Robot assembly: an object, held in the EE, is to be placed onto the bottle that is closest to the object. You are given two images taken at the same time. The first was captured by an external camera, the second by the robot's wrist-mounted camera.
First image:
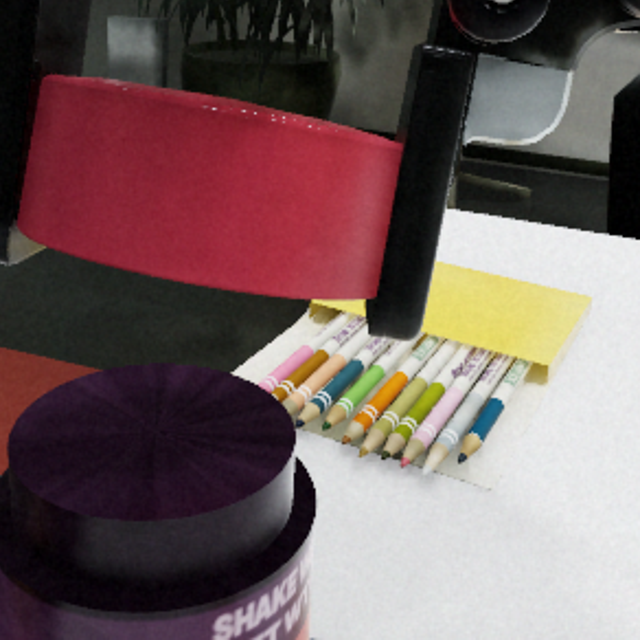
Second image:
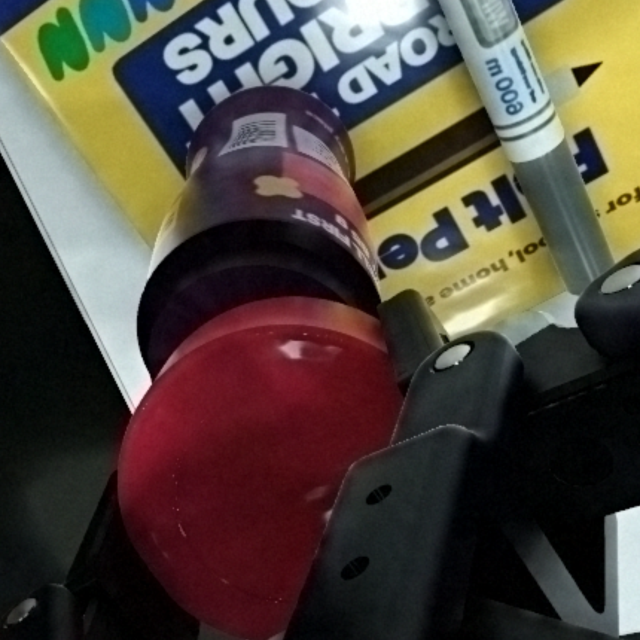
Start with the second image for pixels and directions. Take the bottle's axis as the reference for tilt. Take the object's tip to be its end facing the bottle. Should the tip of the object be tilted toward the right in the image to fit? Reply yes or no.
no
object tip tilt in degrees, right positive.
4
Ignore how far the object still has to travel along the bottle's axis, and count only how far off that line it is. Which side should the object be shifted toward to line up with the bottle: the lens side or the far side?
the far side
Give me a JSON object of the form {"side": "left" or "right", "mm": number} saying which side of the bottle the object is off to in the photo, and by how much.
{"side": "right", "mm": 6.9}
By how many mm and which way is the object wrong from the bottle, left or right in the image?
6.9 mm right
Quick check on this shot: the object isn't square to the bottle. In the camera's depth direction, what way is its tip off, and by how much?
Away from the camera, 17°
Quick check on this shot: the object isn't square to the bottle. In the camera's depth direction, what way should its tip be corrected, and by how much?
Toward the camera, 17°
